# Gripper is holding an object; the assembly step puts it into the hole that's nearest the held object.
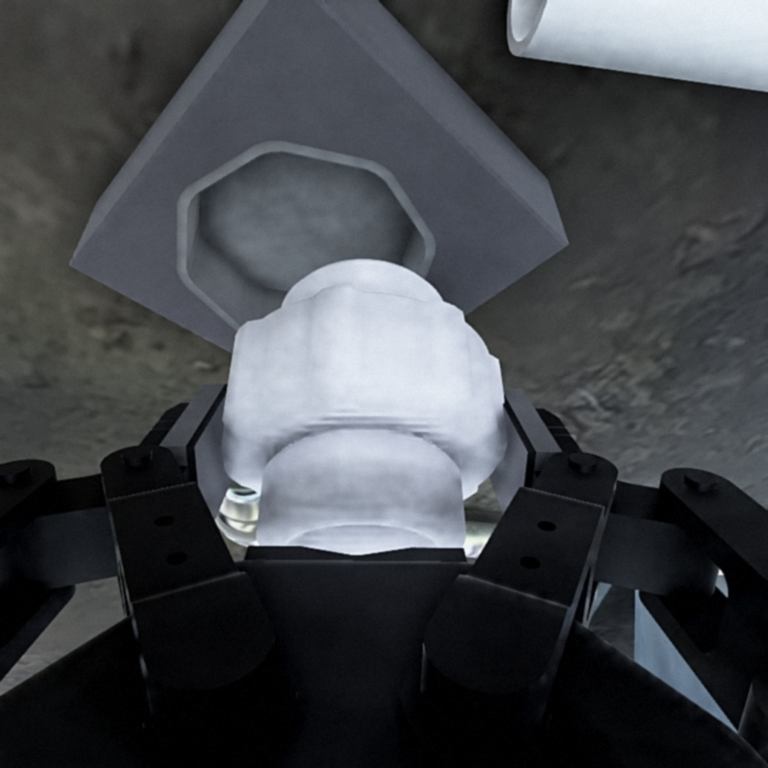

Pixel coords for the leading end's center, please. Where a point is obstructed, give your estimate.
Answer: (363,313)
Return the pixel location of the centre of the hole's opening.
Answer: (305,261)
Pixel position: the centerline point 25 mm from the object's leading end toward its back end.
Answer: (363,392)
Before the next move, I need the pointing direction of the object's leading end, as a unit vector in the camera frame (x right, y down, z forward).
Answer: [-0.01, -0.82, 0.57]
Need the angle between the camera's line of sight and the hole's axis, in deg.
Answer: 40
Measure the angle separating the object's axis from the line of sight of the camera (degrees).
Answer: 49
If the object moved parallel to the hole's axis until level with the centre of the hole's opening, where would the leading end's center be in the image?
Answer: (363,257)
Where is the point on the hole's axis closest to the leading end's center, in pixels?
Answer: (300,318)
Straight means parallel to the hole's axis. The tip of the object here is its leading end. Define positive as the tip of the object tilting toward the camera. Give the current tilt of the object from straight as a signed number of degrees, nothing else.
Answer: 5
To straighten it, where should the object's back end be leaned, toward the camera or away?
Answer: It should be leaned toward the camera.
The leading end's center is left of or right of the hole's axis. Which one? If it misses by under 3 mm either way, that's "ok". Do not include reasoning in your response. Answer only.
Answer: right
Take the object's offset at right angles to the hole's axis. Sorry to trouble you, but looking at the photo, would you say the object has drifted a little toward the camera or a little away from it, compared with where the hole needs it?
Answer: toward
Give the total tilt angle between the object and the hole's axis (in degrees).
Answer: 5
